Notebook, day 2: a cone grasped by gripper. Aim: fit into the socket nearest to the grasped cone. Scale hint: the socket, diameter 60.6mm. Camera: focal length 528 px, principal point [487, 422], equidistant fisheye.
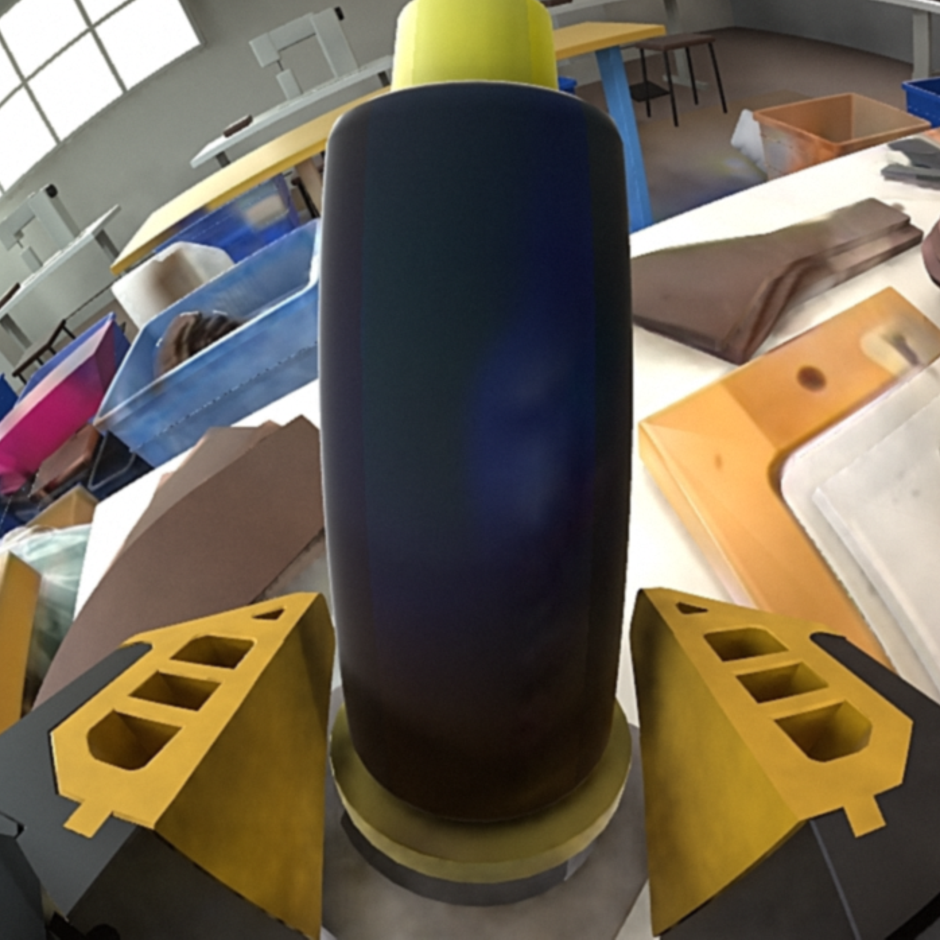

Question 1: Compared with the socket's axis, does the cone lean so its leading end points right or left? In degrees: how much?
right, 9°

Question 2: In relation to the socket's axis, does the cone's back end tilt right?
no

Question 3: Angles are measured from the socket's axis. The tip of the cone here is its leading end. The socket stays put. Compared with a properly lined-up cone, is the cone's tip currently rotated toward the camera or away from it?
The tip is rotated 2° away from the camera.

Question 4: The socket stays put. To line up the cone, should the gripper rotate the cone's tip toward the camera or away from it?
Rotate the tip 2° toward the camera.

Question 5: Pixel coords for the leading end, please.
[480, 756]

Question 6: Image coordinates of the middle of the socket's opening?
[471, 786]

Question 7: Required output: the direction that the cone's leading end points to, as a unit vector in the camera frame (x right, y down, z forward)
[0.00, 0.95, 0.30]

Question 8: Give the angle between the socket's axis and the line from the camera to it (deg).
34°

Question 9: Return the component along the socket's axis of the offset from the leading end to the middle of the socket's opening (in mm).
12 mm

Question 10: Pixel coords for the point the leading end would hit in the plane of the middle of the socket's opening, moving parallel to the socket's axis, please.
[472, 786]

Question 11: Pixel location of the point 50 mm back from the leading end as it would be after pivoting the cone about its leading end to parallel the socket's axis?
[531, 565]
